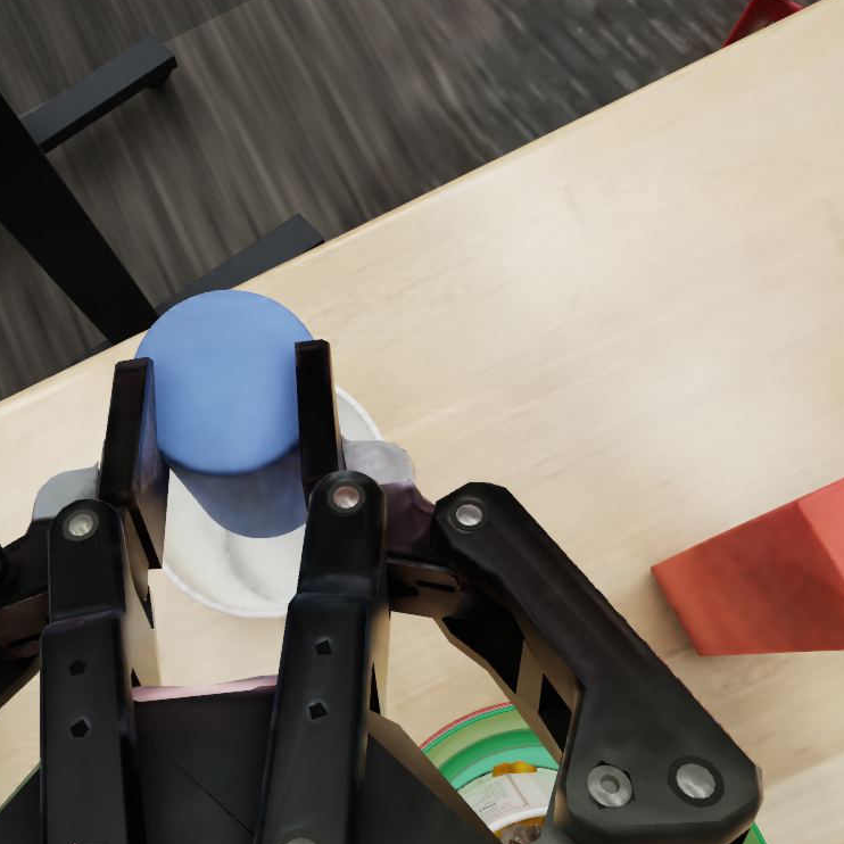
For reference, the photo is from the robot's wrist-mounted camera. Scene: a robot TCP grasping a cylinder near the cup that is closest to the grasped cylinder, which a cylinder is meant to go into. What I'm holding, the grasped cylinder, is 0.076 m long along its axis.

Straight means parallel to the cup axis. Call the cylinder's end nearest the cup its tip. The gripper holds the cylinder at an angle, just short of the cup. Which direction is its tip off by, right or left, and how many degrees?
Left, 3.2 degrees

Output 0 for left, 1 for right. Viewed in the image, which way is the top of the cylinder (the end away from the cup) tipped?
1

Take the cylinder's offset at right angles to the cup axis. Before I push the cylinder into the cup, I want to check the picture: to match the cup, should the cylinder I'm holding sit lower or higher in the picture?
higher

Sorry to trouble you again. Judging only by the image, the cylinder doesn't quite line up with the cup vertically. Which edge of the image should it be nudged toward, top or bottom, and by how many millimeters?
Top, 2 mm

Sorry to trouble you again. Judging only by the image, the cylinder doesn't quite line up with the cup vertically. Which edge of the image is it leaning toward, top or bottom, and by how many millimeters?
Bottom, 2 mm

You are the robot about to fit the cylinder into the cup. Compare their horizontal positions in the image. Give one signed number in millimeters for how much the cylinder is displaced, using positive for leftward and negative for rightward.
-5 mm
